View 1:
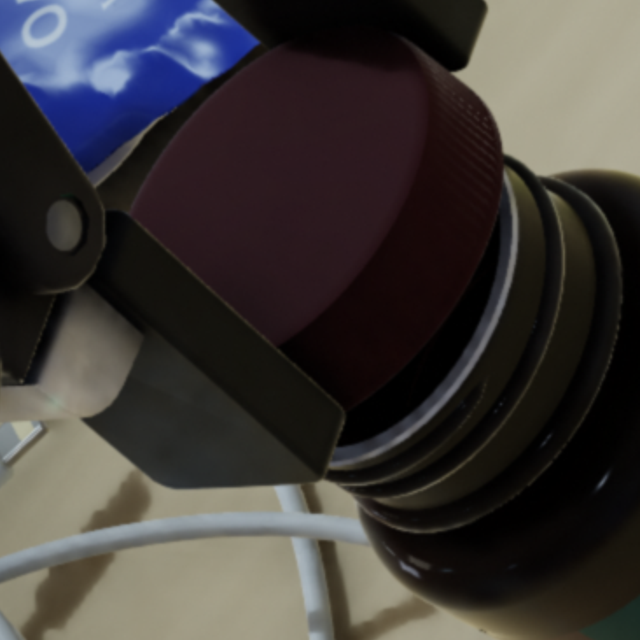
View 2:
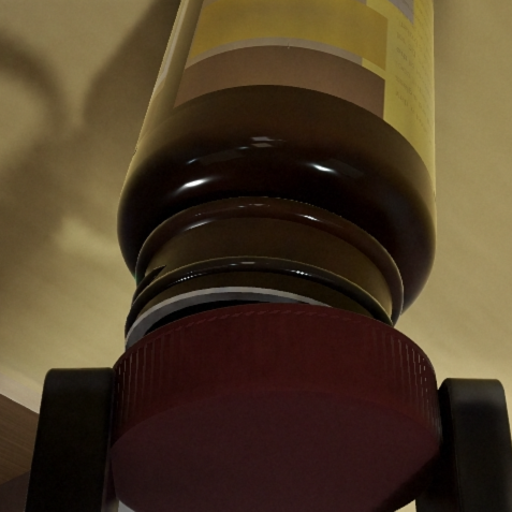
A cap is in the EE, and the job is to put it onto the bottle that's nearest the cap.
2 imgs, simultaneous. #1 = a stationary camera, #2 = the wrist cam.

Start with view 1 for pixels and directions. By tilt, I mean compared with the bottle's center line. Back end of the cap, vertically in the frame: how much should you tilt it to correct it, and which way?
7°, down

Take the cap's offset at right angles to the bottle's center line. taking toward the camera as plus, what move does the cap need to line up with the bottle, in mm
+2.9 mm

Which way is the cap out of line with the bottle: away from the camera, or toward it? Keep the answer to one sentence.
It is out of line away from the camera.

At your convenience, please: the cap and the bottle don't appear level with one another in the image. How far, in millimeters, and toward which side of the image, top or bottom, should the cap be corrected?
Toward the bottom, 1.1 mm

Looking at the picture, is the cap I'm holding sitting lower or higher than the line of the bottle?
higher
